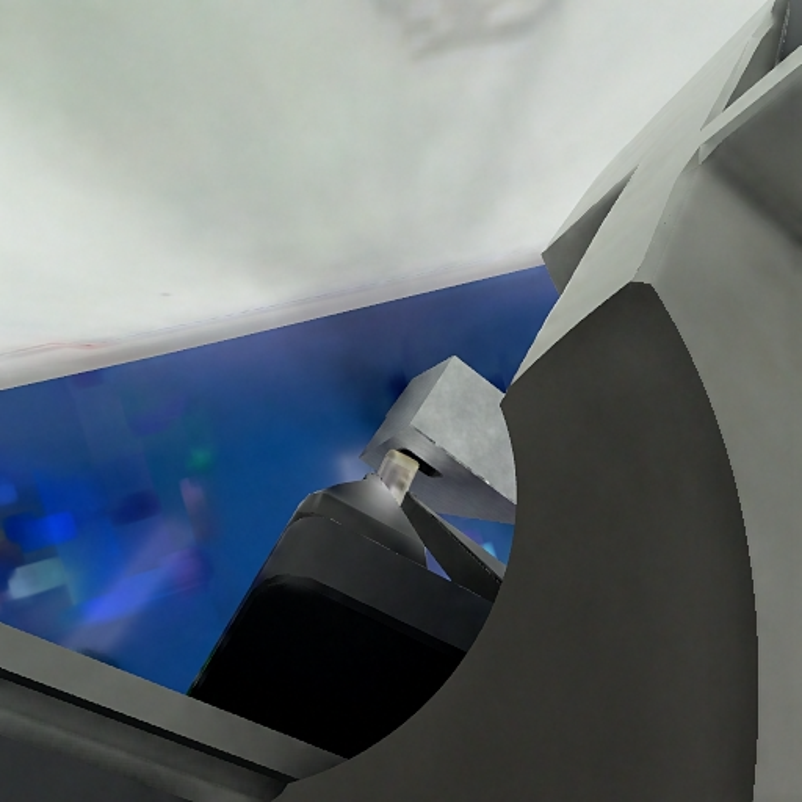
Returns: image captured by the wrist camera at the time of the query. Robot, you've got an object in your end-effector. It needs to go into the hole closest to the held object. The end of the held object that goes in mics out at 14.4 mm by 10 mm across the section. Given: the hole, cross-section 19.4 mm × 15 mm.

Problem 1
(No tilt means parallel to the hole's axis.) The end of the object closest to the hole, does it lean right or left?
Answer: It leans left.

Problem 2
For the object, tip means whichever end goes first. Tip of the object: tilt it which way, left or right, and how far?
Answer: 6.6° to the right

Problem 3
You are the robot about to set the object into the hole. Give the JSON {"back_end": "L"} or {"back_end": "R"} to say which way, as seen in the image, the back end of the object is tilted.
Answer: {"back_end": "R"}

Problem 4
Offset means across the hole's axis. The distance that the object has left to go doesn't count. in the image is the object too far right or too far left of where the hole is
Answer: too far left
